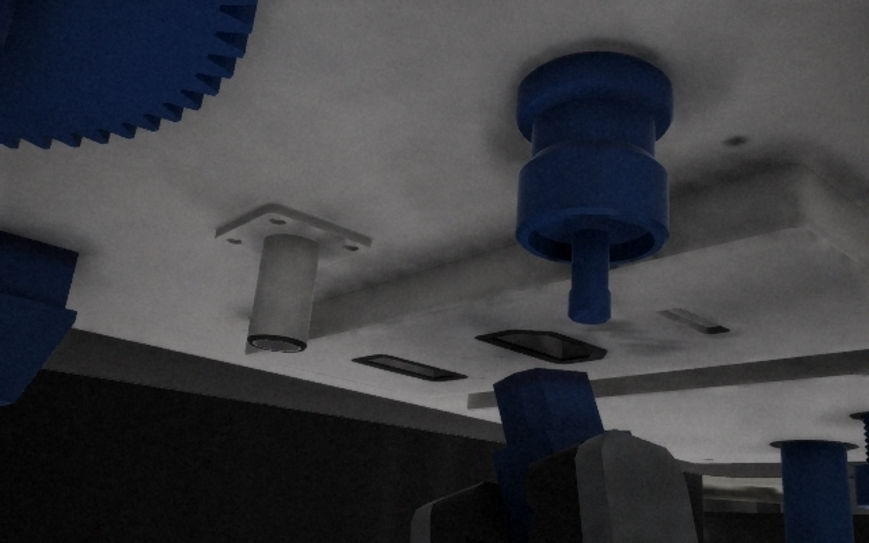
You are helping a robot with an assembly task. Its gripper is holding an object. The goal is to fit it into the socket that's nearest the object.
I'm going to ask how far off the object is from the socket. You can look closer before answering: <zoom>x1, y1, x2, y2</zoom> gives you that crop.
<zoom>480, 320, 650, 490</zoom>
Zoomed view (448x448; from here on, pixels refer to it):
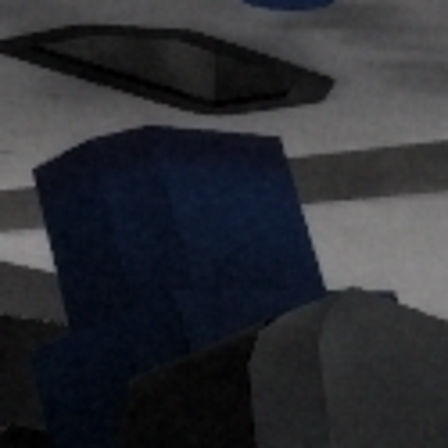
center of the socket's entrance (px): (177, 70)
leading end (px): (170, 152)
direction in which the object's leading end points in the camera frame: [-0.20, -0.89, 0.42]
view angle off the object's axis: 74.7°
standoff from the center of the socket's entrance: 5.3 mm
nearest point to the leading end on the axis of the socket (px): (174, 151)
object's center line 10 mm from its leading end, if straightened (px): (164, 312)
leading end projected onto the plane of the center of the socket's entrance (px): (173, 72)
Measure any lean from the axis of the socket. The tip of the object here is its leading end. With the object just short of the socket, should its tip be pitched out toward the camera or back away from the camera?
Out toward the camera
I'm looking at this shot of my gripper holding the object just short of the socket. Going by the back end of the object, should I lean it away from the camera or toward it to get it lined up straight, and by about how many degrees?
Away from the camera, 4.3°
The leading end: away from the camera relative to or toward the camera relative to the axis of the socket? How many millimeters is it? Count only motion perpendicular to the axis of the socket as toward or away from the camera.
0.5 mm away
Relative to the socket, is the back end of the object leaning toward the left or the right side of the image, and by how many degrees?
Toward the right side, 16.8 degrees
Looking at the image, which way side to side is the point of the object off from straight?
Left
